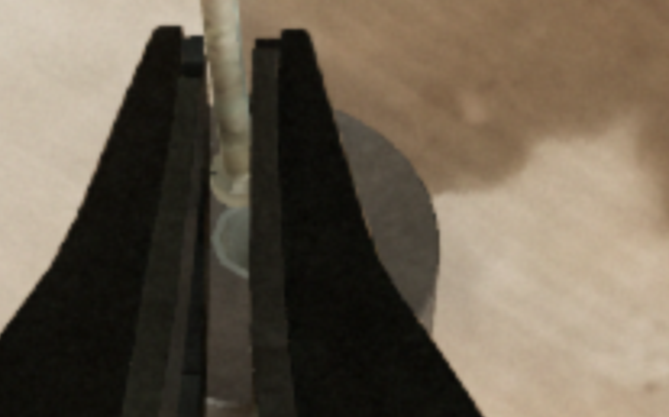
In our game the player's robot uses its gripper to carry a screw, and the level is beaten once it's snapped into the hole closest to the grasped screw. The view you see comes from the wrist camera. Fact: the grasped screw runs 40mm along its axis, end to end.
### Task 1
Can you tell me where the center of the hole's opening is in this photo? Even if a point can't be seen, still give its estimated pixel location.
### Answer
(261, 237)
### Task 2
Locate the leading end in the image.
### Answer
(240, 184)
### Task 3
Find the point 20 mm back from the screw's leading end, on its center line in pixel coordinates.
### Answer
(227, 77)
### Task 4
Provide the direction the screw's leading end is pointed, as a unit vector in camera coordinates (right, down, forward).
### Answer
[0.03, 0.67, 0.74]
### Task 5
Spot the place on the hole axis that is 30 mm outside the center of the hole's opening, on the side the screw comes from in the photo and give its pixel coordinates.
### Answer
(252, 87)
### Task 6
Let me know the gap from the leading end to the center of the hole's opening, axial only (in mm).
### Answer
21
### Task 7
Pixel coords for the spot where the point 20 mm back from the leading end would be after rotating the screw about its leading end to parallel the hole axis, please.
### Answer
(232, 70)
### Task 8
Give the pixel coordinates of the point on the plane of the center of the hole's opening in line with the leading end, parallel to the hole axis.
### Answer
(248, 283)
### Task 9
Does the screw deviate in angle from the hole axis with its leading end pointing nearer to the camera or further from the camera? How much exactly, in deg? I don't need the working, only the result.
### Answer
2° further
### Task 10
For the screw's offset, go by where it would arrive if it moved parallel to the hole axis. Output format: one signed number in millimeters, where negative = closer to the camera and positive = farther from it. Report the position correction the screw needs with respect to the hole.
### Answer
6
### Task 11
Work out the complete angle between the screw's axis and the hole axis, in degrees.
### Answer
3
